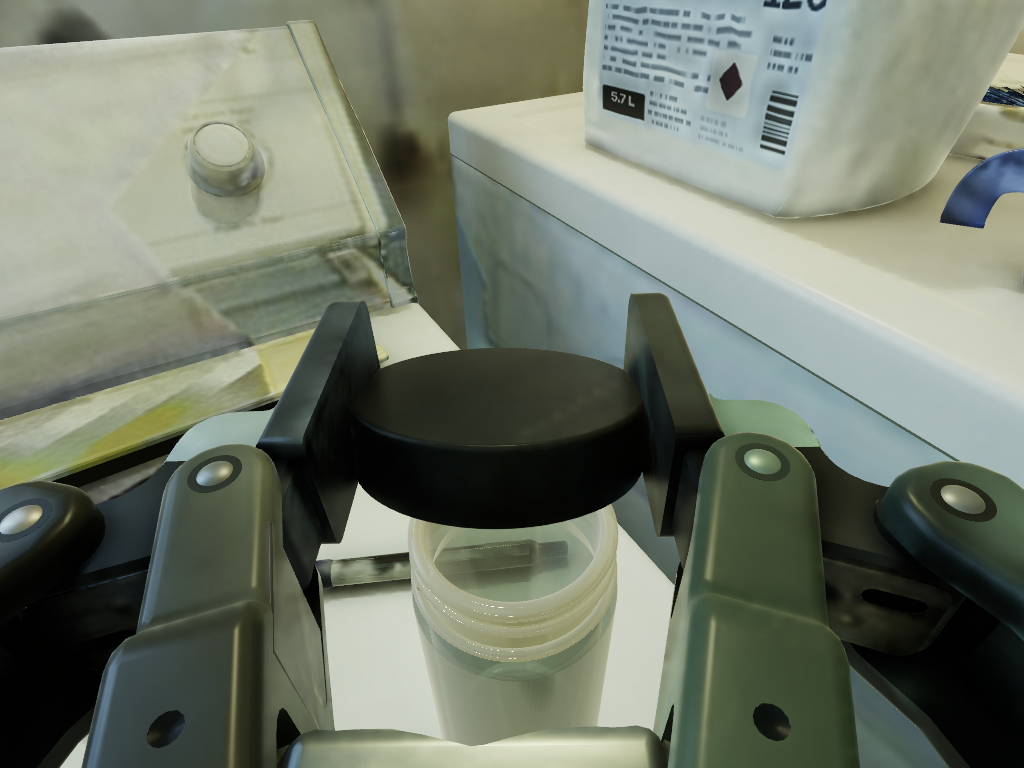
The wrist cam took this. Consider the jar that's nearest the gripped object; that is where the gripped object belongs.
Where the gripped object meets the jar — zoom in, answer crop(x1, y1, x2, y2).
crop(260, 280, 730, 750)
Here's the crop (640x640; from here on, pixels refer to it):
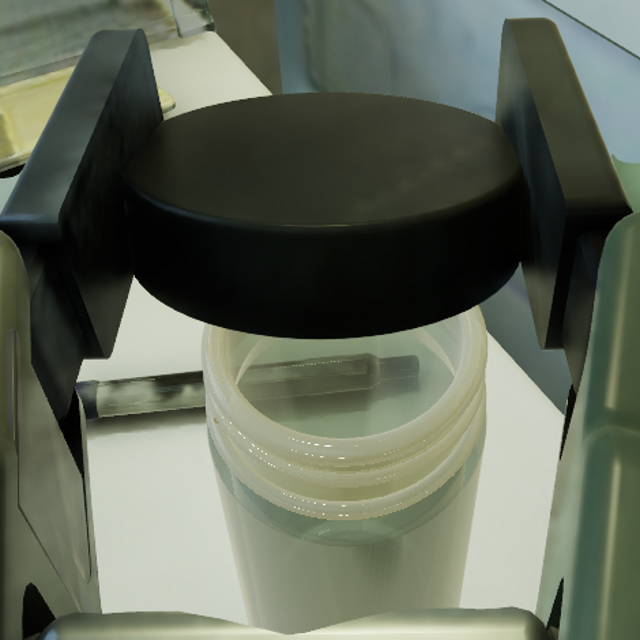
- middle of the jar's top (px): (343, 326)
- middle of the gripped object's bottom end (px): (325, 235)
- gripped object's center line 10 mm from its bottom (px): (323, 165)
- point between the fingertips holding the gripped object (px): (324, 75)
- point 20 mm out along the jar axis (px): (339, 232)
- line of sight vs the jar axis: 39°
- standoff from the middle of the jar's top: 22 mm
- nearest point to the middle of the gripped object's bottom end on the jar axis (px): (339, 221)
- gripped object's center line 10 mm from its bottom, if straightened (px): (321, 178)
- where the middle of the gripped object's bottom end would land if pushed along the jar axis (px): (331, 340)
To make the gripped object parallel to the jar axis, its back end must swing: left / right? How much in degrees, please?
left, 2°
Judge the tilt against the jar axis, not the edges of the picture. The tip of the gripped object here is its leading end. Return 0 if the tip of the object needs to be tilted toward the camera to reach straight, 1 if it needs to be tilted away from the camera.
1
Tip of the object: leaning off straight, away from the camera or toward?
Toward
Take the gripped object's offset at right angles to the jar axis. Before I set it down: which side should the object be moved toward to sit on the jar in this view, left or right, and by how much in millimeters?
Right, 2 millimeters
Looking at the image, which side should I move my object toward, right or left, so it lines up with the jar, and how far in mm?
Right, 2 mm
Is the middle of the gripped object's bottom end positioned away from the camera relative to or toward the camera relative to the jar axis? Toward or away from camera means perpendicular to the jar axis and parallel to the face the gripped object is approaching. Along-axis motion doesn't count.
toward
